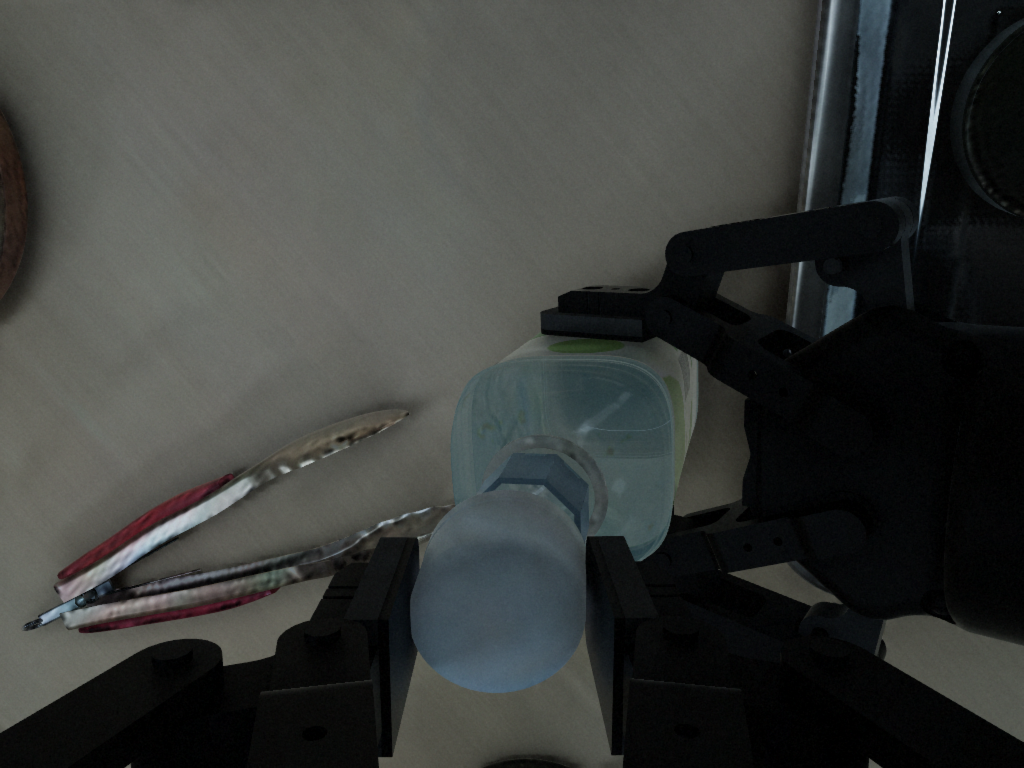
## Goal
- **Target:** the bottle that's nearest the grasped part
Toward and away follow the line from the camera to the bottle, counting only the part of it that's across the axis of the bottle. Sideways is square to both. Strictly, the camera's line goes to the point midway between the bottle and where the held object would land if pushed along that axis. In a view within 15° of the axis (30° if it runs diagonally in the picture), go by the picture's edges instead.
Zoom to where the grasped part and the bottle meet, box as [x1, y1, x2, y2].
[340, 360, 640, 660]
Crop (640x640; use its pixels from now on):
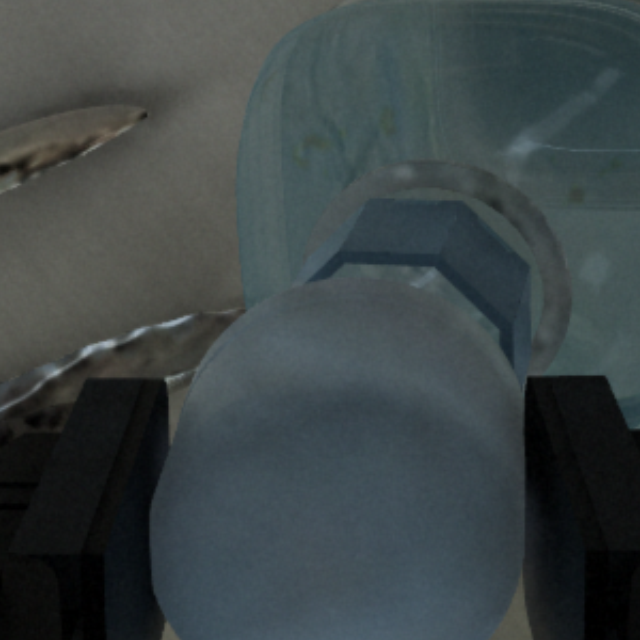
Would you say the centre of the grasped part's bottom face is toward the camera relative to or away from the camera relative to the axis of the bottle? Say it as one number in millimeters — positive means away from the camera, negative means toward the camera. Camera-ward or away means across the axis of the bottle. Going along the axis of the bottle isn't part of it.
-3
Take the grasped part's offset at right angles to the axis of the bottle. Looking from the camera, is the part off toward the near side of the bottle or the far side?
Near side
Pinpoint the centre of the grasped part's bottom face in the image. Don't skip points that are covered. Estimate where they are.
[354, 432]
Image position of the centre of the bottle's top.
[393, 366]
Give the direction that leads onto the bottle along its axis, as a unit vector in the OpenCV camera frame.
[0.19, -0.25, 0.95]
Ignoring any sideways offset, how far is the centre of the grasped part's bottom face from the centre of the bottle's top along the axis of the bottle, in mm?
22 mm
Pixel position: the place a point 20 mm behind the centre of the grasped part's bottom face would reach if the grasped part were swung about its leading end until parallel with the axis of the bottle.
[305, 544]
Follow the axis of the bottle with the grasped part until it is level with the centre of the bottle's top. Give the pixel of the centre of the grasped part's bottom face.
[395, 337]
